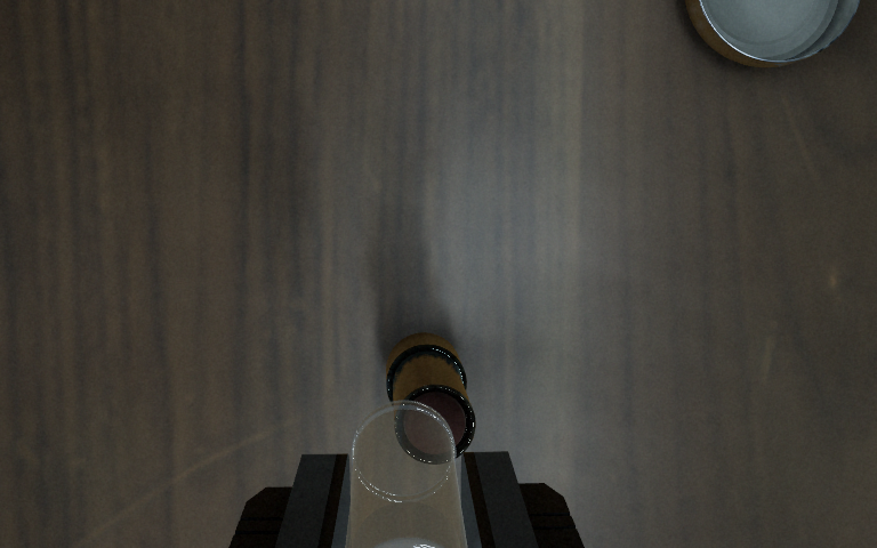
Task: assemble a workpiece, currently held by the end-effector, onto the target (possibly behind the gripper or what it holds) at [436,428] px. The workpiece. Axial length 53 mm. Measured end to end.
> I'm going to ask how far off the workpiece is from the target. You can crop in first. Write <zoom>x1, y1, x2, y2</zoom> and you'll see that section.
<zoom>270, 330, 470, 530</zoom>
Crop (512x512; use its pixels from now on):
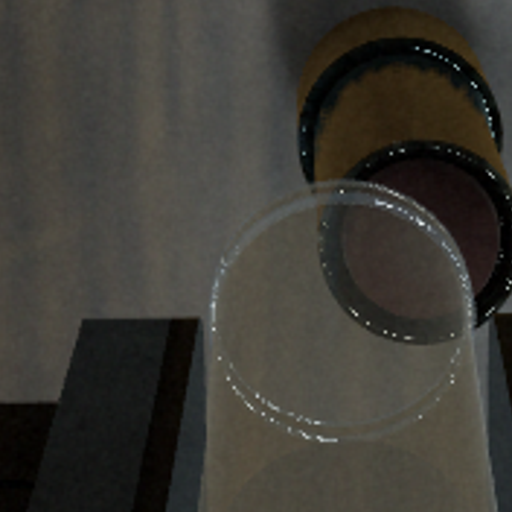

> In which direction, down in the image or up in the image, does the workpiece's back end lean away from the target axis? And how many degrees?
Down, 7°

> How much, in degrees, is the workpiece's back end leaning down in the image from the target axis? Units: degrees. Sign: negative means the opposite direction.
7

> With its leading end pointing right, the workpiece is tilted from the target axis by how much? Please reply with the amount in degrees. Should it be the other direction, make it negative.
0

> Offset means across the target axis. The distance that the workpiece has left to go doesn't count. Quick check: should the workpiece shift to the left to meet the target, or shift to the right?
It should shift to the right.

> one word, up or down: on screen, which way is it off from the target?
down

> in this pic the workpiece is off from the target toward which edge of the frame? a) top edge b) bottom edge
b

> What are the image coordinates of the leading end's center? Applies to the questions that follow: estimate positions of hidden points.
[341, 303]

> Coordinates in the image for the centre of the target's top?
[424, 253]

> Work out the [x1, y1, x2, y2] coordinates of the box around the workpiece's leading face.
[211, 179, 471, 425]

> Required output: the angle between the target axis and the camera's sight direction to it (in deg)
13°

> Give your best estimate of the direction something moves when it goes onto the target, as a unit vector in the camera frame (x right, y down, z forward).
[-0.05, -0.08, 1.00]

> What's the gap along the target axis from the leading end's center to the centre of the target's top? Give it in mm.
Hard to tell when looking along the axis: probably 0 to 16 mm. A side view would settle it.

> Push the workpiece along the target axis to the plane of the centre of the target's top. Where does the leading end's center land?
[340, 287]
